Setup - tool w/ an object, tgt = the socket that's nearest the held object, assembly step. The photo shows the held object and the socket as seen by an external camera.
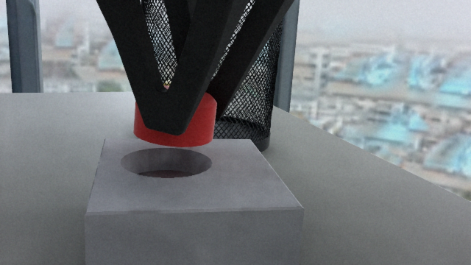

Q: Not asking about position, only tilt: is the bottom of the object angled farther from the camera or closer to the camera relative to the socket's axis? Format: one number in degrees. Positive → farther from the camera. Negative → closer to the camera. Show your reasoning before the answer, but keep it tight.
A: Bottom at (173, 134)
10 mm back along its center line: (175, 108)
If it were straight, that would be at (174, 108)
The difference has a component of 0.1 px closer to the camera
At about 0.58 px/mm, that's 0.1 / 0.58 = 0.2 mm
Its tail end leans asin(0.2 / 10) = 1° that way, so its bottom points farther from the camera
So: +1
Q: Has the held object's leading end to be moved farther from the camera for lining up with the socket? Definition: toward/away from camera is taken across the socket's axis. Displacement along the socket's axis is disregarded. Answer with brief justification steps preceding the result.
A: Bottom at (173, 134), socket at (166, 161)
Gap along the axis ≈ 8.2 mm
Pushed straight in, it lands at (173, 154)
Its miss has a component of 7.3 px farther from the camera
Scale that way ≈ 0.85 px/mm
Offset = 7.3 / 0.85 = 8.6 mm
So: no
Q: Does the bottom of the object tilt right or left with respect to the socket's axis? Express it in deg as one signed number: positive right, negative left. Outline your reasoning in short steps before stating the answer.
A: Bottom at (173, 134)
10 mm back along its center line: (175, 108)
If it were straight, that would be at (174, 108)
The difference has a component of 1.7 px right
At about 2.67 px/mm, that's 1.7 / 2.67 = 0.6 mm
Its tail end leans asin(0.6 / 10) = 3° that way, so its bottom points left
So: -3
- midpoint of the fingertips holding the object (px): (186, 122)
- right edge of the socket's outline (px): (212, 162)
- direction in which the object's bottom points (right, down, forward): [-0.13, 0.95, 0.28]
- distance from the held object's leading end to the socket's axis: 8.9 mm
